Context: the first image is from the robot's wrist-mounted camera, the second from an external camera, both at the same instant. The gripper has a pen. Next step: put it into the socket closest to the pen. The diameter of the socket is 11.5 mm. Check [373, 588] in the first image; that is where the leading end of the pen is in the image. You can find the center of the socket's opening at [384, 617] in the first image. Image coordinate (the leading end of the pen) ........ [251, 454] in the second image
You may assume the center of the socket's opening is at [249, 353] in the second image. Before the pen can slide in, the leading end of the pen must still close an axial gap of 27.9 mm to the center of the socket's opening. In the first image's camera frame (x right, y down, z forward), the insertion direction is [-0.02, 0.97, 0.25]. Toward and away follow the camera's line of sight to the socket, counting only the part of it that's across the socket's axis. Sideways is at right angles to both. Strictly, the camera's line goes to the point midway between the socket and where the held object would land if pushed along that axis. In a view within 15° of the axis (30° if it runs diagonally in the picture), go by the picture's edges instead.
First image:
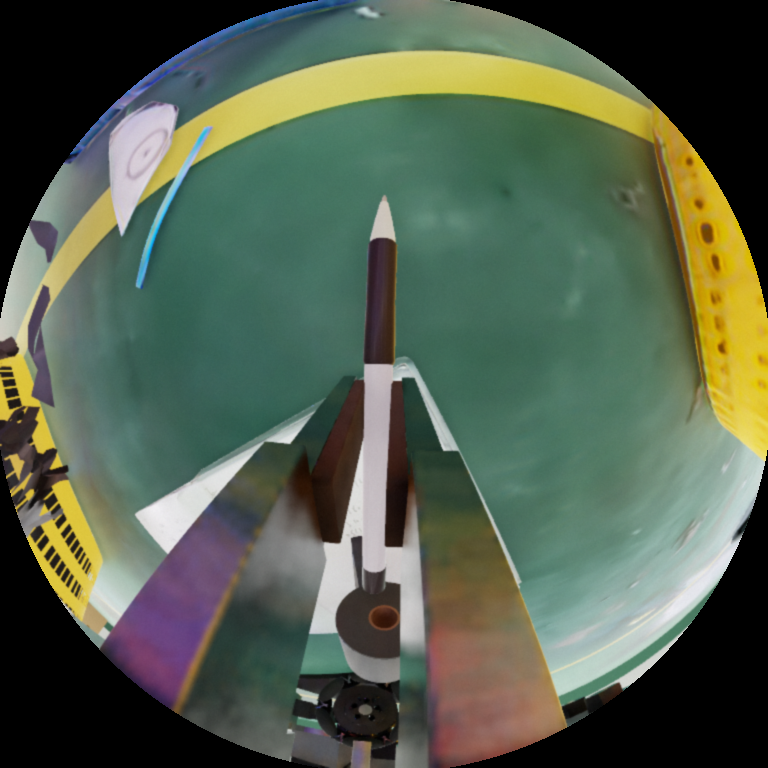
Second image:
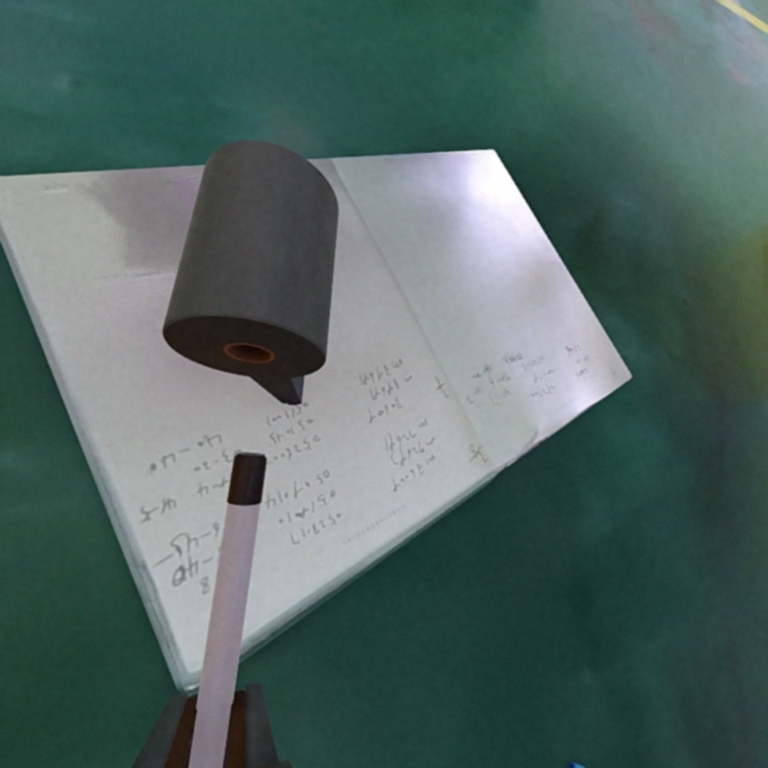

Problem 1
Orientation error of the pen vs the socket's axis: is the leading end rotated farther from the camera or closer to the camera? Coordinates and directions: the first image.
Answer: Closer
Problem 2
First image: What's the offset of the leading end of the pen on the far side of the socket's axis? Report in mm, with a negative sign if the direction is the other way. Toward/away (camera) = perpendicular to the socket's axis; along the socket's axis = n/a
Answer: -0.4
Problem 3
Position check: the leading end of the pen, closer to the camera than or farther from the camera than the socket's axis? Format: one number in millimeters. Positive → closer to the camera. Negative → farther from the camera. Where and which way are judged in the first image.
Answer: 0.4
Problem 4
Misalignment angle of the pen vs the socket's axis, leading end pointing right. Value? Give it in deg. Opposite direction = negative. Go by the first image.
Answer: 0
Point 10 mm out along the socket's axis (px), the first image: [384, 608]
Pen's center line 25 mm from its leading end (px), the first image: [374, 536]
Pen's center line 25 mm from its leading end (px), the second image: [236, 554]
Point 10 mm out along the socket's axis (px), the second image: [244, 387]
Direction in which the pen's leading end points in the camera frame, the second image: [0.10, -0.99, 0.11]
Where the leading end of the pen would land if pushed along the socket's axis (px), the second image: [265, 355]
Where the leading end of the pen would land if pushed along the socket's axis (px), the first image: [374, 618]
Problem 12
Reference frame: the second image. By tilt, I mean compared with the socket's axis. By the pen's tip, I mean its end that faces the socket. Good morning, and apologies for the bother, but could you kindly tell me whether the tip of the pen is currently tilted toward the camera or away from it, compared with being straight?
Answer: Toward
